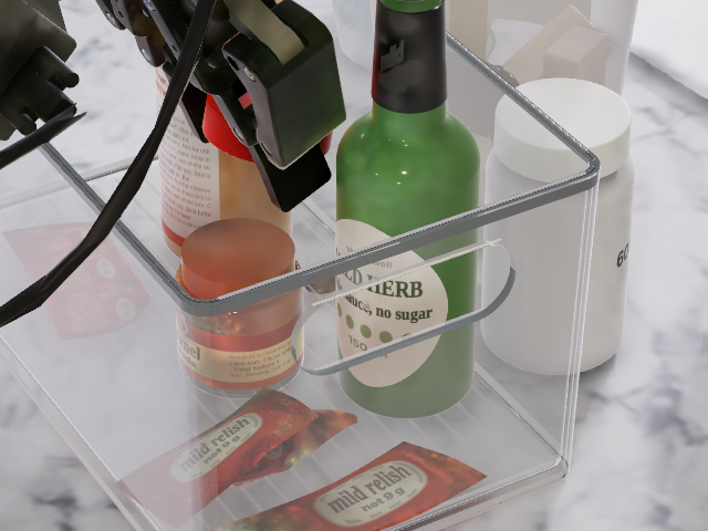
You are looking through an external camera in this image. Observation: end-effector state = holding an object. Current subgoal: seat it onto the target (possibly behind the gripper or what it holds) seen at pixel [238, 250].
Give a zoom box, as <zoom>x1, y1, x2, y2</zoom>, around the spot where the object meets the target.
<zoom>110, 0, 440, 330</zoom>
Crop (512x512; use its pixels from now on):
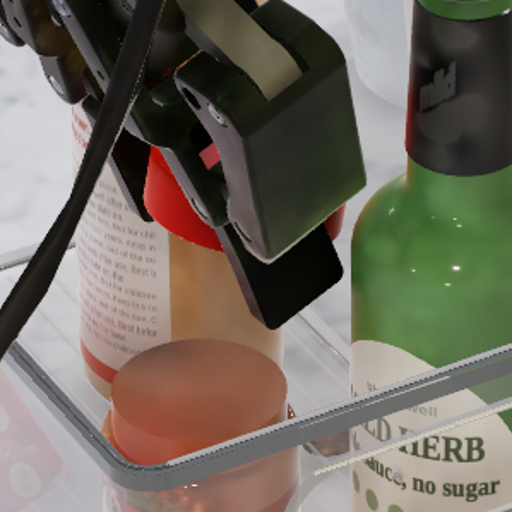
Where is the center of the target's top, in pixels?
(199, 389)
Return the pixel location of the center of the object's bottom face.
(243, 210)
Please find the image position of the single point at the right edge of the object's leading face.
(342, 222)
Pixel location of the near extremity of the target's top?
(199, 442)
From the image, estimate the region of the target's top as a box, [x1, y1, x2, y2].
[110, 338, 287, 441]
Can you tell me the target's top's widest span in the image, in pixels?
177
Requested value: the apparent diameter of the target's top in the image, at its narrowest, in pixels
103
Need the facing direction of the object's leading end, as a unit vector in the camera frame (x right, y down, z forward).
[-0.15, 0.86, 0.48]
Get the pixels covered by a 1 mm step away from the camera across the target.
2.6
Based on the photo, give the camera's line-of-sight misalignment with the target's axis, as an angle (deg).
55
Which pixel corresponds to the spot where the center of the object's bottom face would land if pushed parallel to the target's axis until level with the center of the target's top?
(246, 358)
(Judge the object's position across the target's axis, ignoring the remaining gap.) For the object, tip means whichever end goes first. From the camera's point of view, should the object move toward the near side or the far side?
Toward the near side.
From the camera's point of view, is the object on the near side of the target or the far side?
The far side.
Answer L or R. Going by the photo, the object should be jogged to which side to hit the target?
L
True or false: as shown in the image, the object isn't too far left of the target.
True
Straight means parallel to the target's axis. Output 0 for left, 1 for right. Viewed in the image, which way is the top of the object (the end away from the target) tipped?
1
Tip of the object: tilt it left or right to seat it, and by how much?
Right by 9°
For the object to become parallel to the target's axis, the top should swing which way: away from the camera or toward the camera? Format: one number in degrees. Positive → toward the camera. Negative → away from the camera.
6
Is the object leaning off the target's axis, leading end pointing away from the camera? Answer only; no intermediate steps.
no
